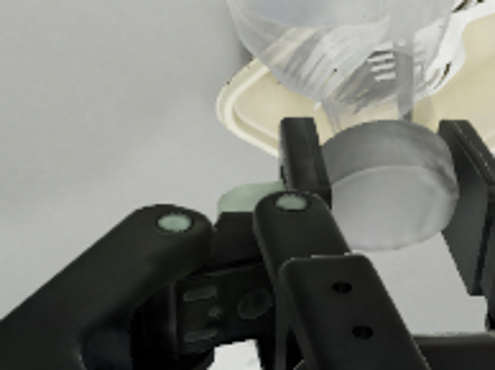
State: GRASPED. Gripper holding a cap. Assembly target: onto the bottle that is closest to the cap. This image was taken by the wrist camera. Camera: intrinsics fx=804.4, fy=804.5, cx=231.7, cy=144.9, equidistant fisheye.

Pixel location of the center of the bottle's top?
(382, 119)
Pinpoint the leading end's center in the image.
(379, 165)
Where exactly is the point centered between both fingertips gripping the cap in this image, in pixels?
(372, 159)
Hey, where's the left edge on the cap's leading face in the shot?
(310, 180)
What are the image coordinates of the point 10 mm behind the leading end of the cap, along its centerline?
(385, 204)
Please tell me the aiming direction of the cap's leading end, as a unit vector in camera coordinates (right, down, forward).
[0.00, -0.76, 0.65]
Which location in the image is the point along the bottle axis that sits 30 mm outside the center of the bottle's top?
(414, 231)
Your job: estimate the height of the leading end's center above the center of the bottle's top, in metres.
0.0146 m
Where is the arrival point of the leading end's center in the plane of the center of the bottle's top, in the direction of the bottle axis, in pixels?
(365, 113)
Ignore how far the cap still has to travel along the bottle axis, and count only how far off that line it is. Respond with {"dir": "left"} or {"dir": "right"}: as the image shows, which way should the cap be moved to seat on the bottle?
{"dir": "right"}
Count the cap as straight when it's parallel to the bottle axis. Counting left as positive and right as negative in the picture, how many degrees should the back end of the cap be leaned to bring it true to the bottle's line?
-5°
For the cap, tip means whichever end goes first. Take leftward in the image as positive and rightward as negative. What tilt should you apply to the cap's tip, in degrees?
5°
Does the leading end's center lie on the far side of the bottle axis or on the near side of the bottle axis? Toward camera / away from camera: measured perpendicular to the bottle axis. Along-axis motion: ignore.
near side
